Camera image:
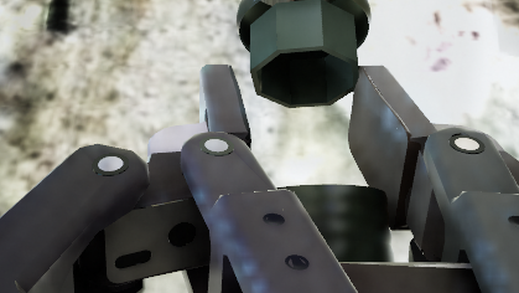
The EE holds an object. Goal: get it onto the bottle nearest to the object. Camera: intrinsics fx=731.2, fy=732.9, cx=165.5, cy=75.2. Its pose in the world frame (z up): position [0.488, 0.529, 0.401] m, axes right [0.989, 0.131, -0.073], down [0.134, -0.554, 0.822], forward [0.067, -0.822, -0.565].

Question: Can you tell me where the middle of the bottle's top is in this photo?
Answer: [305, 79]
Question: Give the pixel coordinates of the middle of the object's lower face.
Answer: [309, 198]
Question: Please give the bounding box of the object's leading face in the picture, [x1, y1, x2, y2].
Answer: [233, 183, 387, 211]
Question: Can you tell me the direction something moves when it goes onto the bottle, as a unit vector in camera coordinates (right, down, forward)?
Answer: [0.07, -0.82, 0.57]
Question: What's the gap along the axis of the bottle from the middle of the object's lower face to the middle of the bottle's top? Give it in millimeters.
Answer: 29.8 mm
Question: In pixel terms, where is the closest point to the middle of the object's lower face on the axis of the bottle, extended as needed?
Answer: [310, 198]
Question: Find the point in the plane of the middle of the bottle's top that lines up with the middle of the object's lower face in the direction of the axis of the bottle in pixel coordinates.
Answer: [304, 79]
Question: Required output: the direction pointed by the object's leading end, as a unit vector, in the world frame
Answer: [-0.12, 0.24, -0.96]
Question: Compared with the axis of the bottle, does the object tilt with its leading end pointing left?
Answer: yes
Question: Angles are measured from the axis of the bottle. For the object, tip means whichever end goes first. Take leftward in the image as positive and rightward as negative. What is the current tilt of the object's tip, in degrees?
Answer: 2°
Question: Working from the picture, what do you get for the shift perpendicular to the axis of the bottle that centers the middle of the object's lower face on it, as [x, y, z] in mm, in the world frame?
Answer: [0.1, 0.3, 0.0]
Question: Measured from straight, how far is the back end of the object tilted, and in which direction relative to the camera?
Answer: 15°, away from the camera
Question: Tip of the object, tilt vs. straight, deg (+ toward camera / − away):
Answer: 15°
